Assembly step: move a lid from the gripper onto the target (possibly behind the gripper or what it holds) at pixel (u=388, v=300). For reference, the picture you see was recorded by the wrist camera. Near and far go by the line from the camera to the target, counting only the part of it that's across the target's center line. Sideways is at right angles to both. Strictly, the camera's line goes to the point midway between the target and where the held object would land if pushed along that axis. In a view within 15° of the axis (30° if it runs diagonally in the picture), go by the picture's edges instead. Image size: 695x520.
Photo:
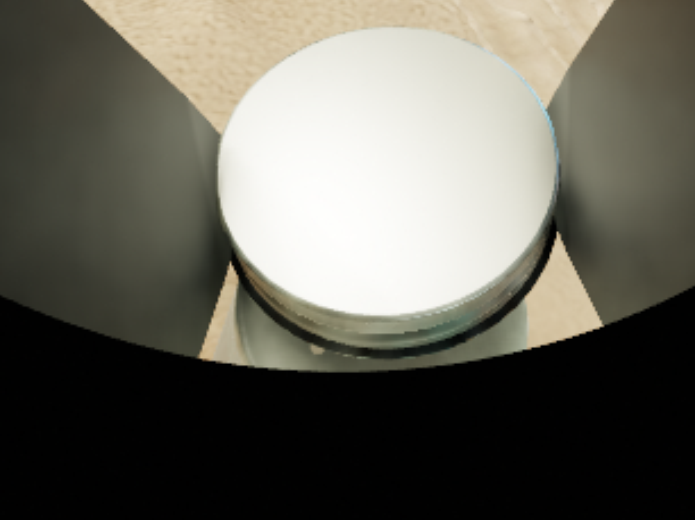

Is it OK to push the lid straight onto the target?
Not yet. Tilt the lid's top 14° to the right and 8° further from the camera, pivoting on its bottom. Move the lid 5 mm to the right and 11 mm nearer to the camera. Then push it straight on.
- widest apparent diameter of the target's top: 301 px
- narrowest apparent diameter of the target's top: 271 px
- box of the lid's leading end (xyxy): [223, 67, 558, 360]
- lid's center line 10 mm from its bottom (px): [387, 156]
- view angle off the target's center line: 27°
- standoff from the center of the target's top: 6 mm
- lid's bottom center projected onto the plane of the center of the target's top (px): [382, 219]
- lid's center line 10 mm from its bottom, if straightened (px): [409, 155]
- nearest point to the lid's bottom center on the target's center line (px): [399, 280]
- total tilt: 16°
